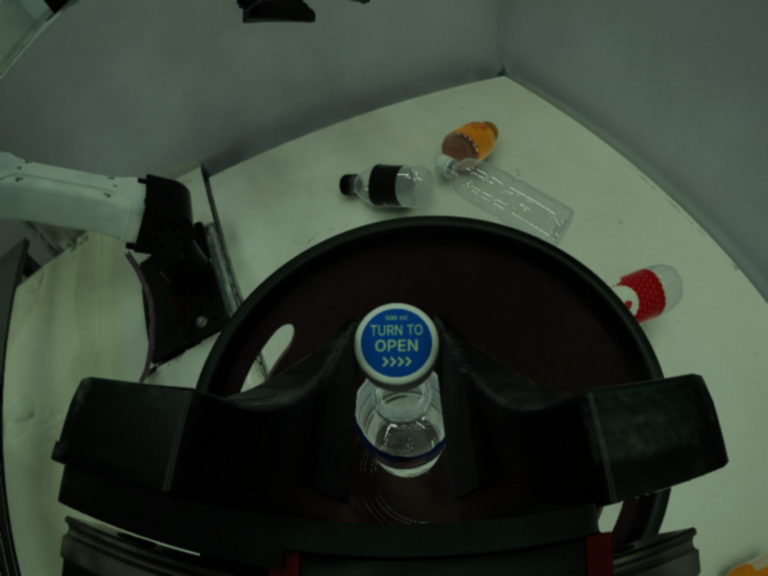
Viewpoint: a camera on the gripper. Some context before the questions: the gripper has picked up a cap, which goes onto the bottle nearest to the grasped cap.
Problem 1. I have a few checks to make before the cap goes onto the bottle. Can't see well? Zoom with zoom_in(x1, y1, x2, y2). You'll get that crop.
zoom_in(300, 270, 470, 440)
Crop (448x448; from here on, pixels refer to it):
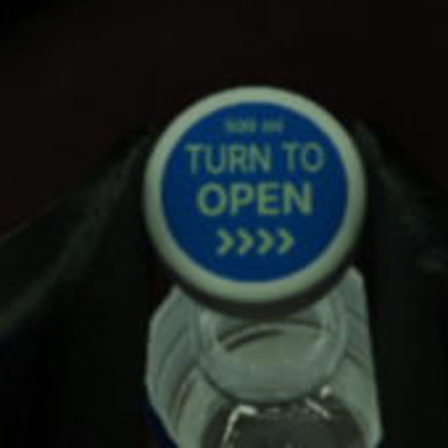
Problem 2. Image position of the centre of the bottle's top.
(266,305)
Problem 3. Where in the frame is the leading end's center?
(256,215)
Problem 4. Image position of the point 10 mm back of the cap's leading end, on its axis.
(255,199)
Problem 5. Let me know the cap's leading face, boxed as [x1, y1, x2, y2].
[152, 116, 363, 320]
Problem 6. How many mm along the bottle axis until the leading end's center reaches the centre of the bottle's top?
35.7 mm
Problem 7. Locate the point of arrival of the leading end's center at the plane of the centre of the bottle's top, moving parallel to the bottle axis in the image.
(266,293)
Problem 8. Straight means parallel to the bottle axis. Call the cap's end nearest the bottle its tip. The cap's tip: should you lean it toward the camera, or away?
toward
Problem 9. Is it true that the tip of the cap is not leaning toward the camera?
Yes
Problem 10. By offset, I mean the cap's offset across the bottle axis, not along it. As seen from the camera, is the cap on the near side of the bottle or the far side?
far
